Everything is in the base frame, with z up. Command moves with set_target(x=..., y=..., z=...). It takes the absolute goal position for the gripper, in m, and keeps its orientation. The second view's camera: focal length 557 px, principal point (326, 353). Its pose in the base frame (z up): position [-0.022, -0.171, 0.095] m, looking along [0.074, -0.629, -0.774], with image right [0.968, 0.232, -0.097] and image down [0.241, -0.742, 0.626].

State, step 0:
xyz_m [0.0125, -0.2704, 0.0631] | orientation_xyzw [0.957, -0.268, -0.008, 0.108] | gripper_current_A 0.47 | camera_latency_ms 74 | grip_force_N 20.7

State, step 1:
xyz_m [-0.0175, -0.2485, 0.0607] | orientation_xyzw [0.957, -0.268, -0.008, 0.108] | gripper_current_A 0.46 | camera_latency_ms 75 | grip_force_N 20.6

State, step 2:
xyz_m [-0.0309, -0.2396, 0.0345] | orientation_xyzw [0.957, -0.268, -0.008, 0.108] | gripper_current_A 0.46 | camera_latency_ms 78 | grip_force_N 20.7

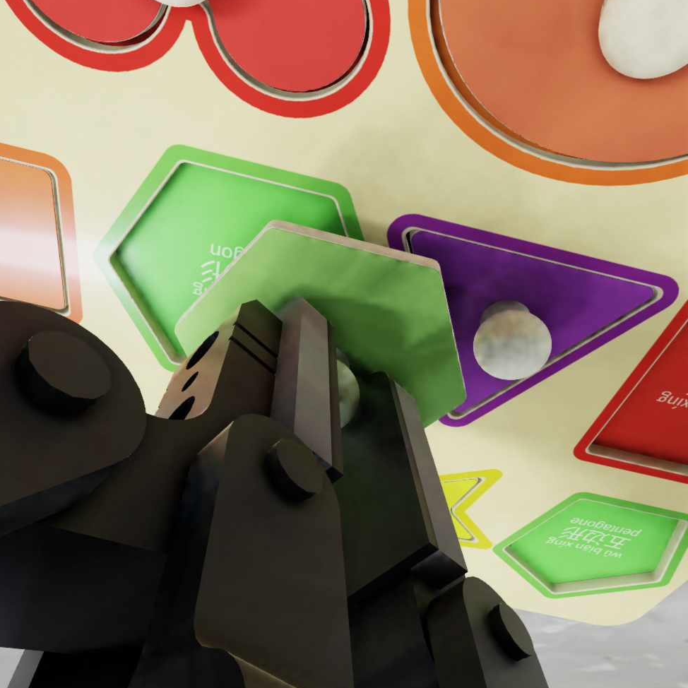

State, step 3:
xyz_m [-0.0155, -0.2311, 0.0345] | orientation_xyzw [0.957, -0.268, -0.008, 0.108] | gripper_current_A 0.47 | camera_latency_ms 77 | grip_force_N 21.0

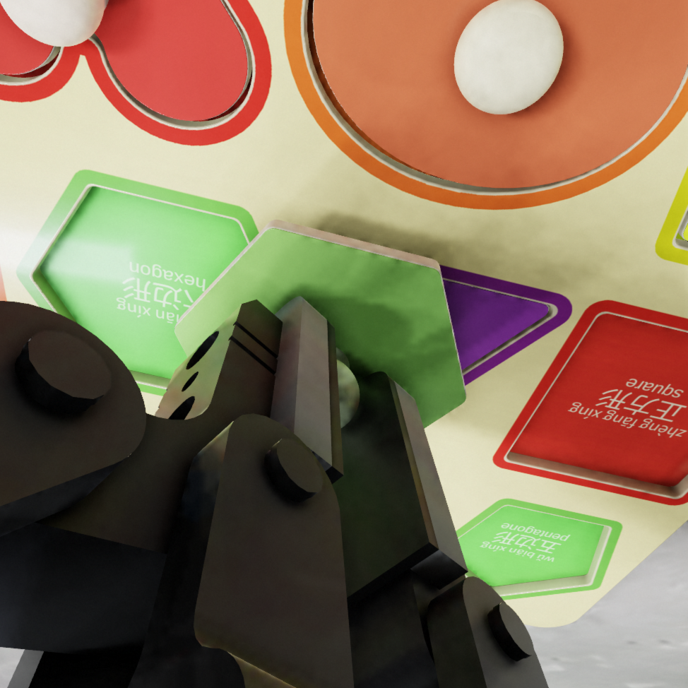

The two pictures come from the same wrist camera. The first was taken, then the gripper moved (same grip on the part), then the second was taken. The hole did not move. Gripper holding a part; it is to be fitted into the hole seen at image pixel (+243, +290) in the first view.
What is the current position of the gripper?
[-0.0155, -0.2311, 0.0345]
